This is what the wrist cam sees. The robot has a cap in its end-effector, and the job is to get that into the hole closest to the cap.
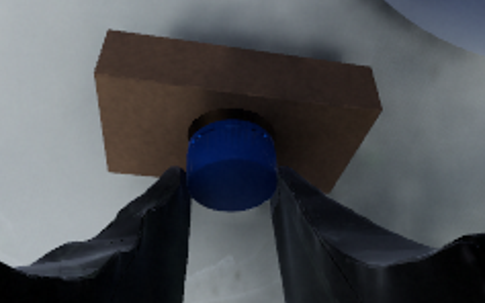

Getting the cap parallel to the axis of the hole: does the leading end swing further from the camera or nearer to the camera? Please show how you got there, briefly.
Leading end at [231, 150]
10 mm back along its center line: [232, 174]
If it were straight, that would be at [230, 175]
The difference has a component of 1.4 px nearer to the camera
At about 1.75 px/mm, that's 1.4 / 1.75 = 0.8 mm
Its back end leans asin(0.8 / 10) = 5° that way, so its leading end points further from the camera
So: Nearer
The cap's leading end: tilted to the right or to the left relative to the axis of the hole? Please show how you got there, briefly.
Leading end at [231, 150]
10 mm back along its center line: [232, 174]
If it were straight, that would be at [230, 175]
The difference has a component of 1.5 px to the right
At about 3.12 px/mm, that's 1.5 / 3.12 = 0.5 mm
Its back end leans asin(0.5 / 10) = 3° that way, so its leading end points to the left
So: Left
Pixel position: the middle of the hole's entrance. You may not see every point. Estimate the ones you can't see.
[231, 138]
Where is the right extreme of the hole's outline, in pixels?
[275, 139]
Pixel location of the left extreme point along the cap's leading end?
[187, 151]
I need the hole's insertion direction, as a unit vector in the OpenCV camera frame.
[0.00, -0.79, 0.61]
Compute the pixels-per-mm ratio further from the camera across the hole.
1.8
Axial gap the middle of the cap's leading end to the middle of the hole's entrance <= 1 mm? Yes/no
No
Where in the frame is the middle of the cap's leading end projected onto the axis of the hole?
[231, 149]
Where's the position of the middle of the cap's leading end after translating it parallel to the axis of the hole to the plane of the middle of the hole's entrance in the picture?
[231, 139]
